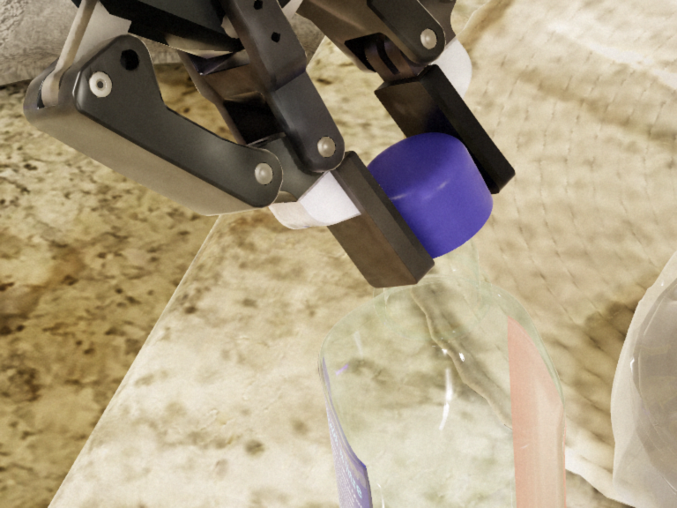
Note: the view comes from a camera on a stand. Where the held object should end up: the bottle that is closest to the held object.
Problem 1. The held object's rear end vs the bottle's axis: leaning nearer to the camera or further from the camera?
Further

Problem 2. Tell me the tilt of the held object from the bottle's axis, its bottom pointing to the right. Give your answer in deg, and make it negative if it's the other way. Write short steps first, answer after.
Bottom at (437, 223)
20 mm back along its center line: (405, 163)
If it were straight, that would be at (433, 166)
The difference has a component of 26.8 px to the left
At about 3.97 px/mm, that's 26.8 / 3.97 = 6.8 mm
Its rear end leans asin(6.8 / 20) = 20° that way, so its bottom points to the right
So: 20

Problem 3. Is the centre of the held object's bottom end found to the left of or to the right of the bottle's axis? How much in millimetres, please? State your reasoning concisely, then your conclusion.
Bottom at (437, 223), bottle at (429, 256)
Gap along the axis ≈ 9.4 mm
Pushed straight on, it lands at (439, 249)
Its miss has a component of 10.9 px to the right
Scale that way ≈ 3.85 px/mm
Offset = 10.9 / 3.85 = 2.8 mm
So: Right, 2.8 mm

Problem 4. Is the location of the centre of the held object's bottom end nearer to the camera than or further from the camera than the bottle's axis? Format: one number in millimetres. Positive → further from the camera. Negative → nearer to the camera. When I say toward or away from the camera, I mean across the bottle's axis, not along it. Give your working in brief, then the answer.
Bottom at (437, 223), bottle at (429, 256)
Gap along the axis ≈ 9.4 mm
Pushed straight on, it lands at (439, 249)
Its miss has a component of 6.9 px further from the camera
Scale that way ≈ 2.73 px/mm
Offset = 6.9 / 2.73 = 2.5 mm
So: 2.5

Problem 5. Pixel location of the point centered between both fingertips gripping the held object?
(446, 233)

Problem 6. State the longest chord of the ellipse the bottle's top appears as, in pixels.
98 px

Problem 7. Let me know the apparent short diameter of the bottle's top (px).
69 px

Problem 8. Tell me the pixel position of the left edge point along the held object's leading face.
(382, 245)

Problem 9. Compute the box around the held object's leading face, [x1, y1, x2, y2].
[382, 184, 493, 263]

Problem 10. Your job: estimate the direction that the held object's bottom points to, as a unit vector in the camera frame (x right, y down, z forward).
[0.42, 0.75, 0.51]

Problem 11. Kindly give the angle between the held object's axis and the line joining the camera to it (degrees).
59°

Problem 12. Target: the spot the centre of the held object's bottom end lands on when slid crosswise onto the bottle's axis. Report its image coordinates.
(427, 231)

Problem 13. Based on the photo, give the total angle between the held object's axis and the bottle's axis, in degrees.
23°

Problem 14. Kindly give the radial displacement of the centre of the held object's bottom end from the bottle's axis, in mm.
3.8 mm
